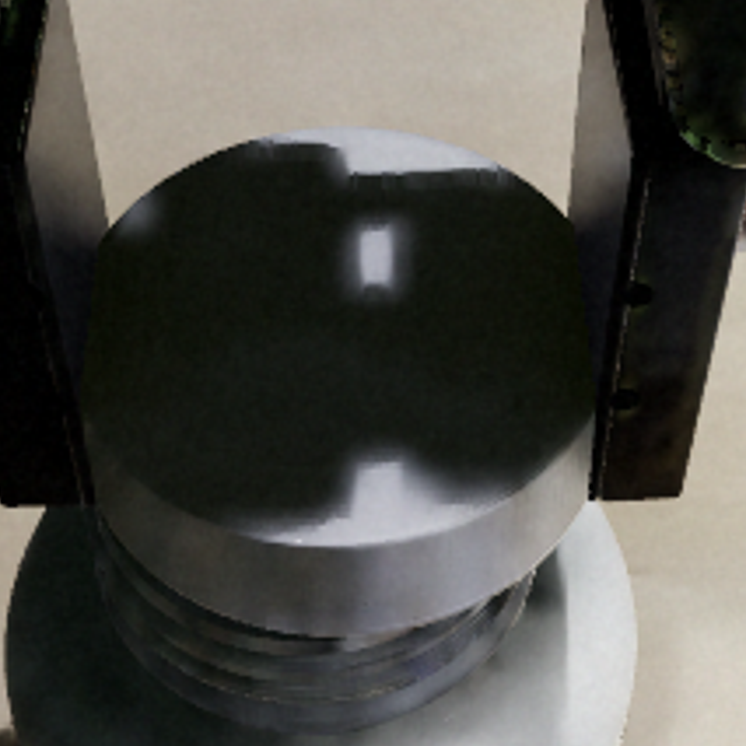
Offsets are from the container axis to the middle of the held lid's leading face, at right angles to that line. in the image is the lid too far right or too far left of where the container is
too far right

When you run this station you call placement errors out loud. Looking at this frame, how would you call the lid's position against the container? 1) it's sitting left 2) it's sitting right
2
